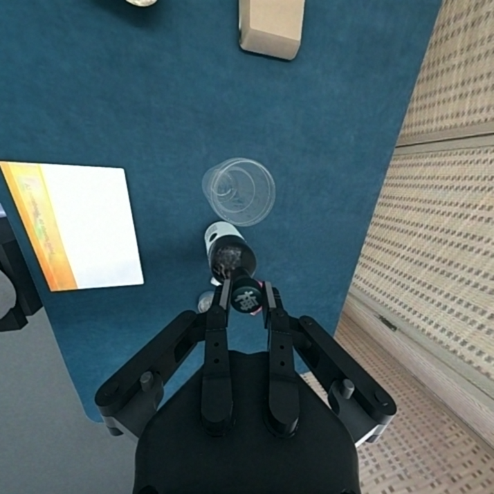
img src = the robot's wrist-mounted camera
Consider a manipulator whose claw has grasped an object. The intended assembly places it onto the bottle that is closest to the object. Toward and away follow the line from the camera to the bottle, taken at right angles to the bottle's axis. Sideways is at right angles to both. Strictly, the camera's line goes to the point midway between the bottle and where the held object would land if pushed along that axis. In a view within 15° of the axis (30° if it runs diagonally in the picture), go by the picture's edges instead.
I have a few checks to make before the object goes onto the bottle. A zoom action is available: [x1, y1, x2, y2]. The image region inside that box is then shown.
[200, 220, 300, 320]
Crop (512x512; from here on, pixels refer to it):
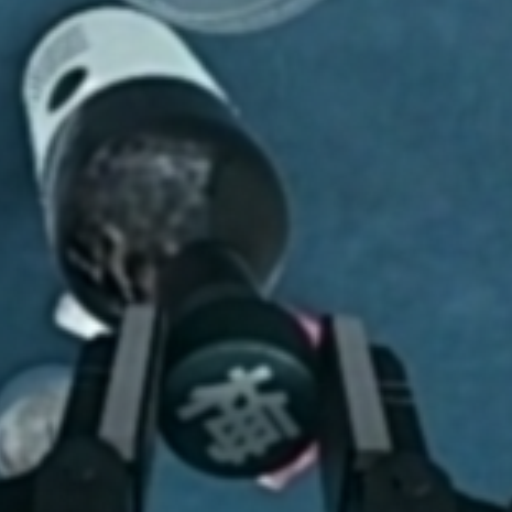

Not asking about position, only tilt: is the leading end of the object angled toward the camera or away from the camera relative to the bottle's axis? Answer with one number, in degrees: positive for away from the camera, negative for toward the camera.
5.6

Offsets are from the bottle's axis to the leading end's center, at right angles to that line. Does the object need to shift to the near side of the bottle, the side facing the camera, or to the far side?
far

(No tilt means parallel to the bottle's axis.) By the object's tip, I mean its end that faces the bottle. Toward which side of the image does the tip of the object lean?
Right

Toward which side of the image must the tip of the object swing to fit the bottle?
Left
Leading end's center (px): [239, 363]
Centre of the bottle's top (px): [219, 330]
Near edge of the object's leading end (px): [212, 299]
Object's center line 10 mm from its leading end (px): [239, 397]
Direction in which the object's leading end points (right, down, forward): [-0.01, -0.36, 0.93]
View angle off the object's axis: 35.3°
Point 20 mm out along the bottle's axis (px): [244, 384]
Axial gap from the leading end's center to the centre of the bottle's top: 28 mm
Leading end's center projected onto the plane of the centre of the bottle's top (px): [204, 288]
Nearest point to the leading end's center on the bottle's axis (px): [255, 409]
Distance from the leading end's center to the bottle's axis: 12 mm
